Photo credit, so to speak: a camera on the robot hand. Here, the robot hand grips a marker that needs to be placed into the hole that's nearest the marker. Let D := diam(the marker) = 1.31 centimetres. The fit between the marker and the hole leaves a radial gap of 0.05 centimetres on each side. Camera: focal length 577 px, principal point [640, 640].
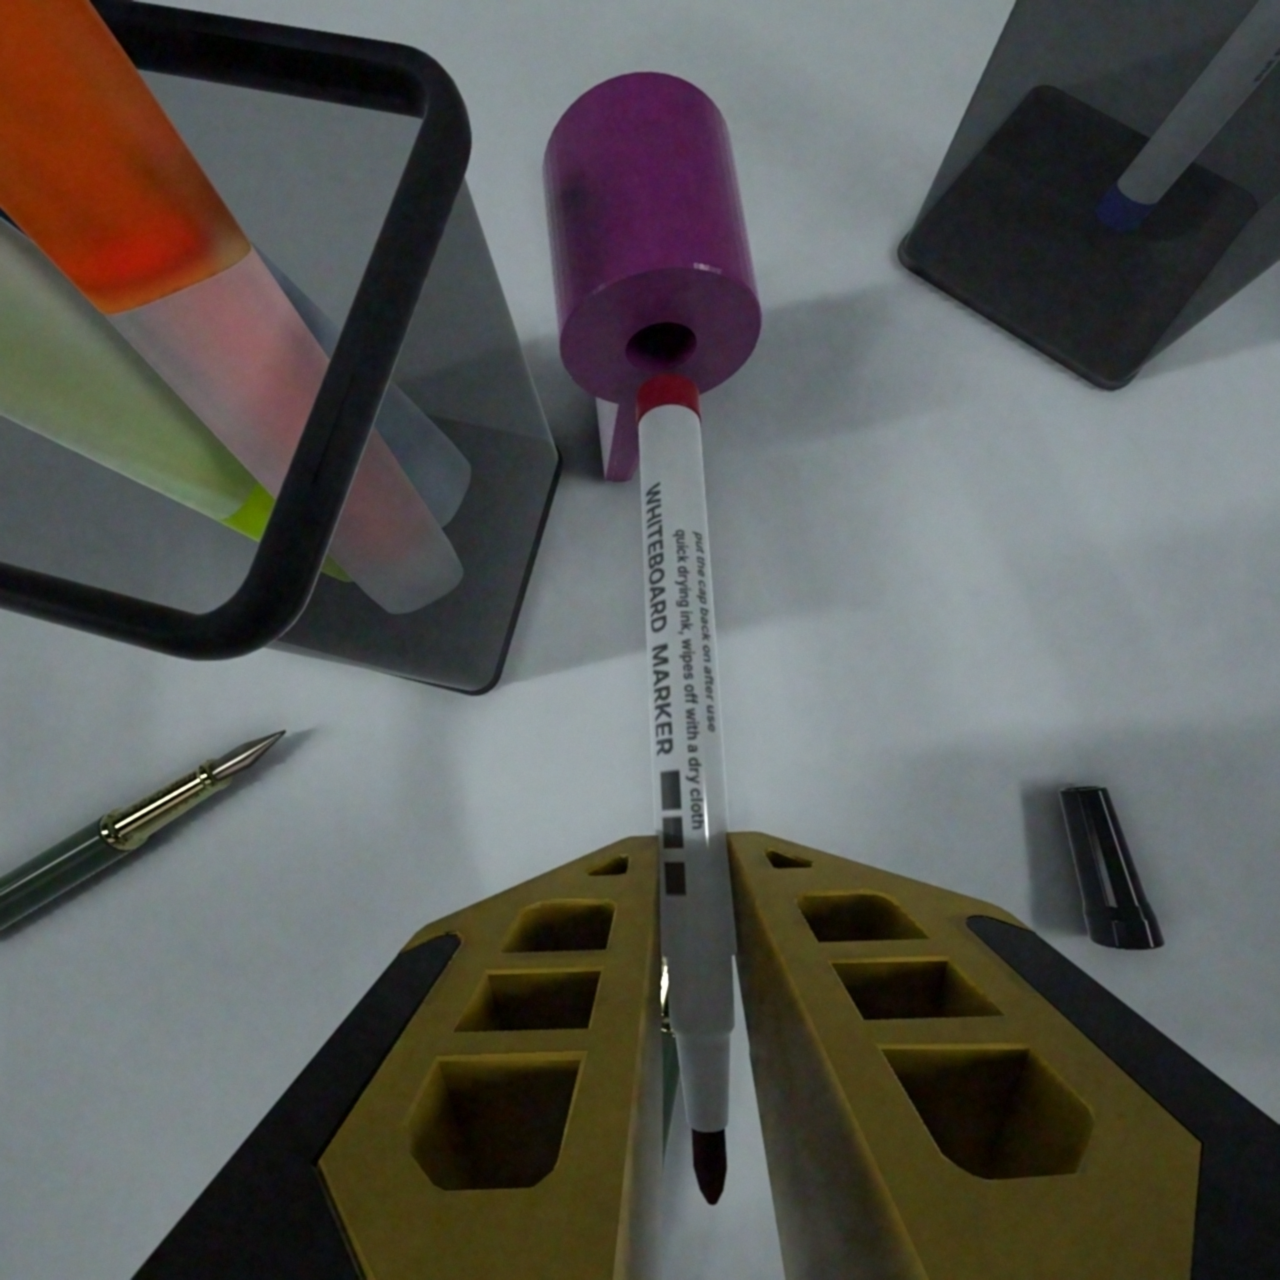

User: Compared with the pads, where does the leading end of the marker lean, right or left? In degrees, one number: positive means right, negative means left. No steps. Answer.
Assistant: 0

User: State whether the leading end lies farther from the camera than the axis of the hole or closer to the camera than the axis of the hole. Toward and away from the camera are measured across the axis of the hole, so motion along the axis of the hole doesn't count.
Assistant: farther

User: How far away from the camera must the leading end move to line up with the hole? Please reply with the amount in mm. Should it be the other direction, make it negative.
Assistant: -7

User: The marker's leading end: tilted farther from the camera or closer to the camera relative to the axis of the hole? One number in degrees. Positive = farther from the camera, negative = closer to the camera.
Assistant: 10

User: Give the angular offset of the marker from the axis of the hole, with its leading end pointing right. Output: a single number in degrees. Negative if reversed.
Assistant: 4
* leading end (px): [667, 397]
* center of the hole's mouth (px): [661, 348]
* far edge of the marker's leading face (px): [670, 418]
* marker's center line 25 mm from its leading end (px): [673, 501]
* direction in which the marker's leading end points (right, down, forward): [-0.03, -0.94, 0.33]
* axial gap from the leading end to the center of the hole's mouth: 6 mm
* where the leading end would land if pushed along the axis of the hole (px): [663, 371]
